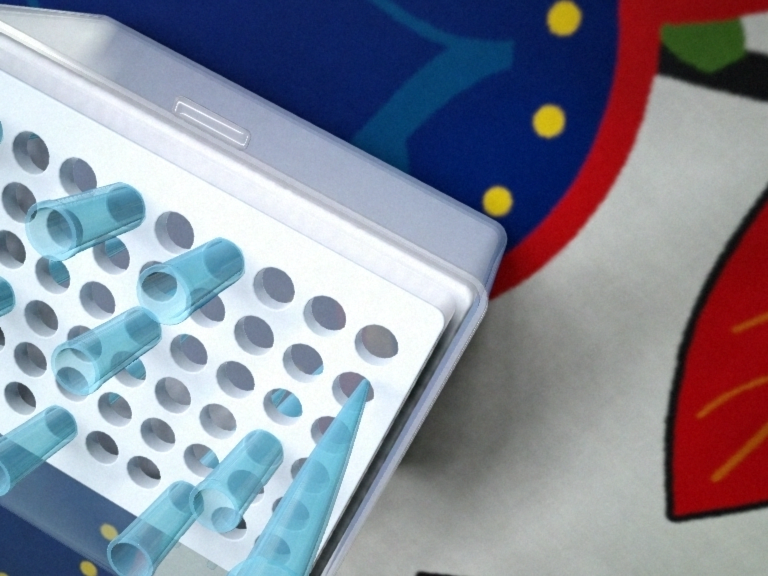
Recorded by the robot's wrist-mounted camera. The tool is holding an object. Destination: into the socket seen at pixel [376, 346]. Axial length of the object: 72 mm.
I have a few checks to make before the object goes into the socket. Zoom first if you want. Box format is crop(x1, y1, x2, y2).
crop(290, 320, 480, 510)
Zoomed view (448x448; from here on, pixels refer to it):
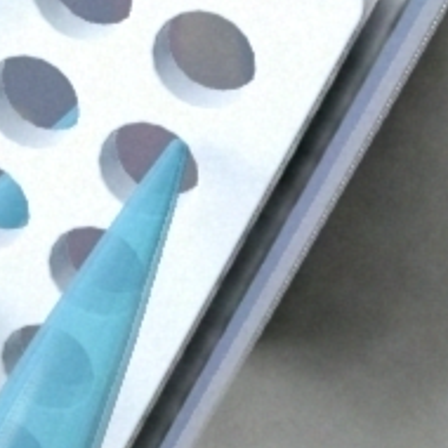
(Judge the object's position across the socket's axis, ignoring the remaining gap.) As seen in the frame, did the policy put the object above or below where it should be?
Below
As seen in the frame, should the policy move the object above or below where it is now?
Above
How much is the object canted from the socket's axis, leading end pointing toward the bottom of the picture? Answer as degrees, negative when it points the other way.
1
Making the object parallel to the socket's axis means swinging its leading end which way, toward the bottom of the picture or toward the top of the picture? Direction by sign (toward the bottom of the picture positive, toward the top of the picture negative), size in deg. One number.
-1
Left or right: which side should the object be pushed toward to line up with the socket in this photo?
right
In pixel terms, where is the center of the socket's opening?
x=203, y=61
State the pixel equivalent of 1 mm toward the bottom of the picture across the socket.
12.4
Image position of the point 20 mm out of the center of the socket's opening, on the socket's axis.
x=115, y=184
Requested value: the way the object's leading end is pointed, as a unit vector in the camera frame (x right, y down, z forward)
[0.18, -0.30, 0.94]
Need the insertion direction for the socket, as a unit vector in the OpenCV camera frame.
[0.27, -0.31, 0.91]
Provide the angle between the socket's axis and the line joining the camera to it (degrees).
28°
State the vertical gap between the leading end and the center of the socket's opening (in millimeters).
2.4 mm
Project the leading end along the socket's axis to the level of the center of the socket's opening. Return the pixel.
x=188, y=134
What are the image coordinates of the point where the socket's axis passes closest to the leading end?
x=194, y=74
